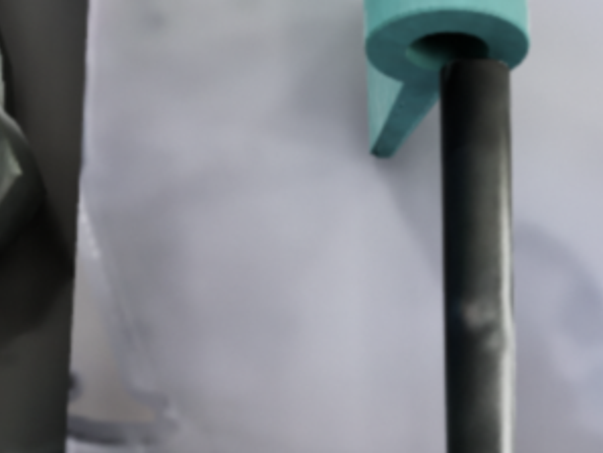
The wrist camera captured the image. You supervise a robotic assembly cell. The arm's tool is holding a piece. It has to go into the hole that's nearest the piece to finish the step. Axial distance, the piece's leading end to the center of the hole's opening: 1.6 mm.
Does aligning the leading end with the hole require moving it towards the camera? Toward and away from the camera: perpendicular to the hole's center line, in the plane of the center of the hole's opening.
yes

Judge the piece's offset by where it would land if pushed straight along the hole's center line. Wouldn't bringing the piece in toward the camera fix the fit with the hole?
Yes

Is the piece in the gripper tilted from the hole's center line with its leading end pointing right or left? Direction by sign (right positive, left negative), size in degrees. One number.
+1

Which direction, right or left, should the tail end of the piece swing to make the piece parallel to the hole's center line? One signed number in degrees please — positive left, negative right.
-1

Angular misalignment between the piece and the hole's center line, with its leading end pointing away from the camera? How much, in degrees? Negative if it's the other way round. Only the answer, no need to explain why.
-4

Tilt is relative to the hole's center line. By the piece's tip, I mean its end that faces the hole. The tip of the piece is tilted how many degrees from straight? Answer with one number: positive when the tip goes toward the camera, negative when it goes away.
+4°
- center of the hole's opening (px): [447, 52]
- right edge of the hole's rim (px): [489, 50]
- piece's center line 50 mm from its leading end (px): [479, 339]
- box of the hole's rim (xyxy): [406, 31, 489, 71]
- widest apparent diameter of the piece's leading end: 72 px
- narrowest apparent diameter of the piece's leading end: 27 px
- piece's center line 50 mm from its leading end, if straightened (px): [485, 337]
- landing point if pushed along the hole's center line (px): [474, 61]
